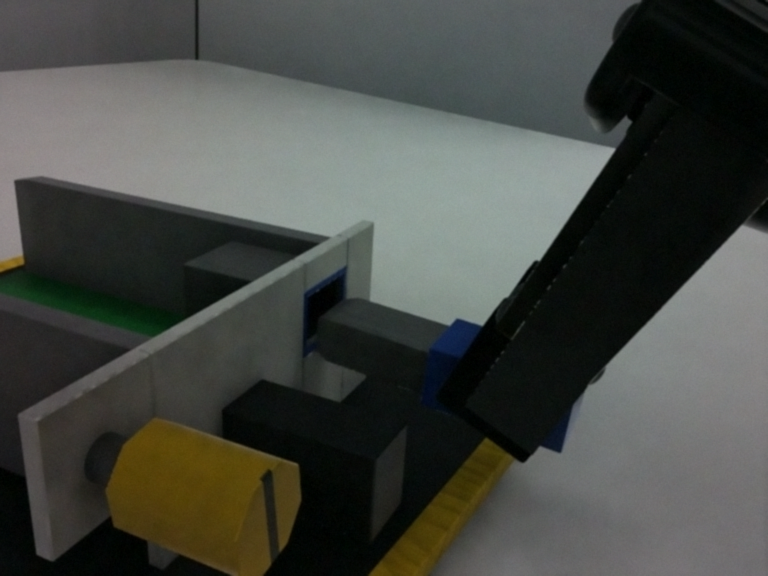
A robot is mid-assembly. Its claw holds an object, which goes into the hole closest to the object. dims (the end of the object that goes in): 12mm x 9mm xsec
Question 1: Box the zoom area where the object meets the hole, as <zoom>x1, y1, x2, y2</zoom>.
<zoom>290, 220, 510, 440</zoom>
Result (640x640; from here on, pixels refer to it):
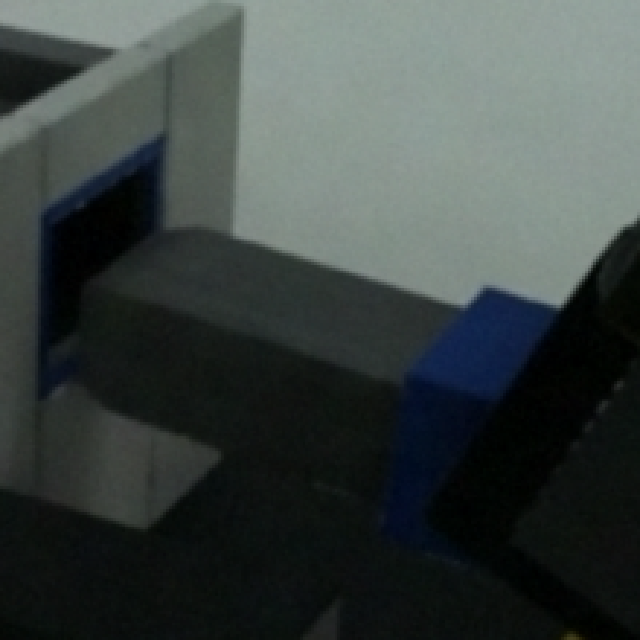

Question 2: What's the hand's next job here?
Tilt the object's tail end 3° up in the image and 2° towards the camera, pivoting on its leading end. Move the object 2.3 mm up in the image and 2.1 mm away from the camera. Then guide it straight in.
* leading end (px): (113, 303)
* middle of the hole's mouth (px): (103, 265)
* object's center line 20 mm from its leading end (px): (388, 393)
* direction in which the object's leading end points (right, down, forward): [-0.90, -0.27, 0.34]
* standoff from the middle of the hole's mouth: 2.4 mm
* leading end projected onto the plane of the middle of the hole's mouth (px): (82, 295)
